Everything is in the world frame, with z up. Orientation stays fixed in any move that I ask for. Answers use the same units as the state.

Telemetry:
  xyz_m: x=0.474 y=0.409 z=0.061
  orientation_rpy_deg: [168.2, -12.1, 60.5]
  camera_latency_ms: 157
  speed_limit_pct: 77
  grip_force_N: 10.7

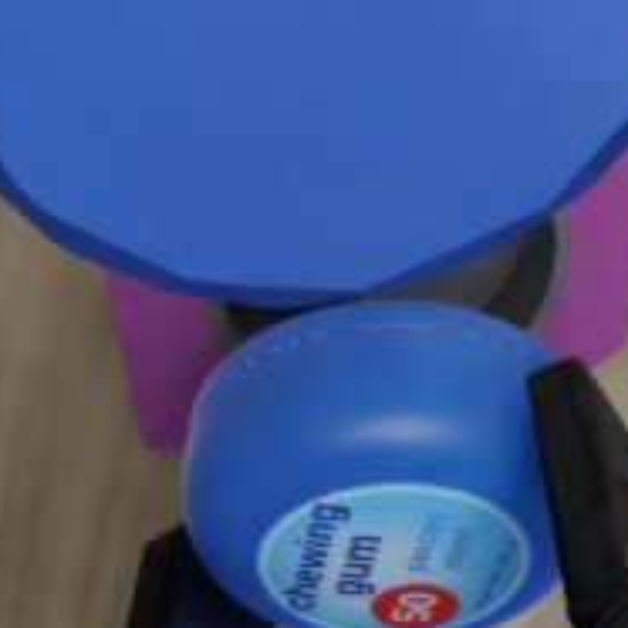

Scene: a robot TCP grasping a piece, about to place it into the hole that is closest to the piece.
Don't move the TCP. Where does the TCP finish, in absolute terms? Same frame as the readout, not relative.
x=0.474 y=0.409 z=0.061
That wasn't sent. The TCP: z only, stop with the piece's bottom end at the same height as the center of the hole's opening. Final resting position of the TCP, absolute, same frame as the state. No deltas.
x=0.474 y=0.409 z=0.026
